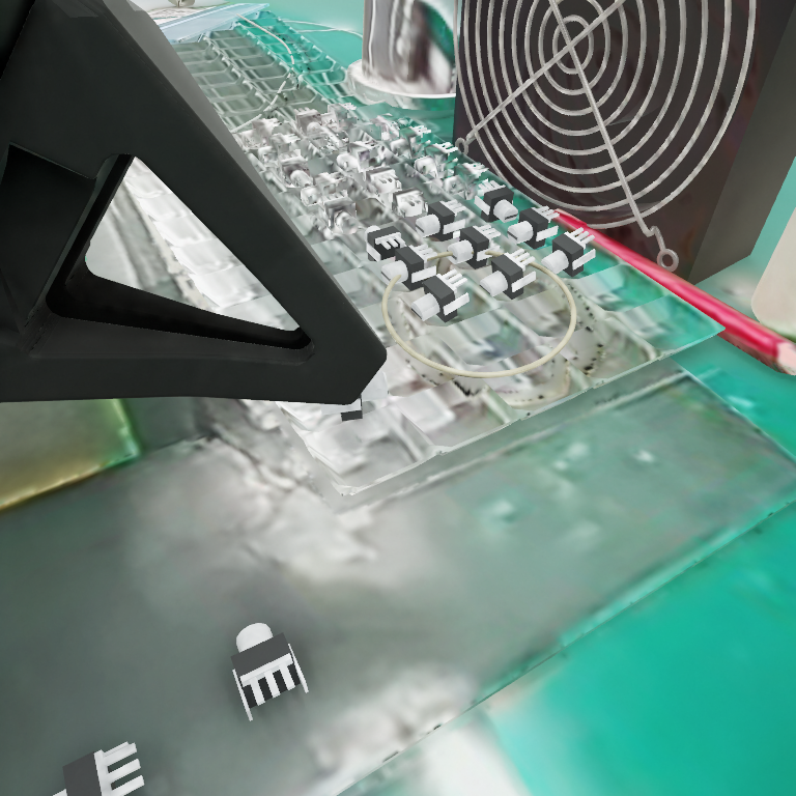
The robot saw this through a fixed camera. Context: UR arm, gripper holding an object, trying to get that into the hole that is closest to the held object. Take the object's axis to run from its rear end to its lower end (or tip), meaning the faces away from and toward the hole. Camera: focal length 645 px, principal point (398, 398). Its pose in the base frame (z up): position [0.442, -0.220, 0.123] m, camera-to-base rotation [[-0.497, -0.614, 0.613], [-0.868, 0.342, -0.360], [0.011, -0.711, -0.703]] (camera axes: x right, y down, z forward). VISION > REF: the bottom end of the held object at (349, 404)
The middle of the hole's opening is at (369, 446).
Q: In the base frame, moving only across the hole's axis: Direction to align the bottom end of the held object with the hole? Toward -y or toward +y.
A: -y

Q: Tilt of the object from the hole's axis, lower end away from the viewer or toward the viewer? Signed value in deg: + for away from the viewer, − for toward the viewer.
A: 0.3

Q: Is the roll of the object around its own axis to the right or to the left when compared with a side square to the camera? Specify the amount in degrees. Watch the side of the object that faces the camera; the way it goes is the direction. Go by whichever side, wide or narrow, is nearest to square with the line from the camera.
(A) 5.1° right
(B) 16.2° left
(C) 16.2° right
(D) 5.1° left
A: A

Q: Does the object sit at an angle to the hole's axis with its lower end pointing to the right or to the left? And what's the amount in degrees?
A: 0.6° right

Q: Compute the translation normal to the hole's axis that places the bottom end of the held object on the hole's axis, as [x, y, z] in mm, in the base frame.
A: [-5.9, -1.8, 0.0]

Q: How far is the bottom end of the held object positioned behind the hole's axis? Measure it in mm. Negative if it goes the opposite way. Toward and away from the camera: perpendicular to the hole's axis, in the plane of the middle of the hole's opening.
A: 4.6

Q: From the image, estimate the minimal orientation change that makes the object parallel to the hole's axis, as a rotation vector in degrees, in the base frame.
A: [1, 0, 0]

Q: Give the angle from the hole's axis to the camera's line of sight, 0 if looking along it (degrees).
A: 41.1

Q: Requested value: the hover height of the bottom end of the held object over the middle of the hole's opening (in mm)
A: 9.4

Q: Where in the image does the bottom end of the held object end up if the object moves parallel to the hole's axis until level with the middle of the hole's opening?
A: (350, 432)
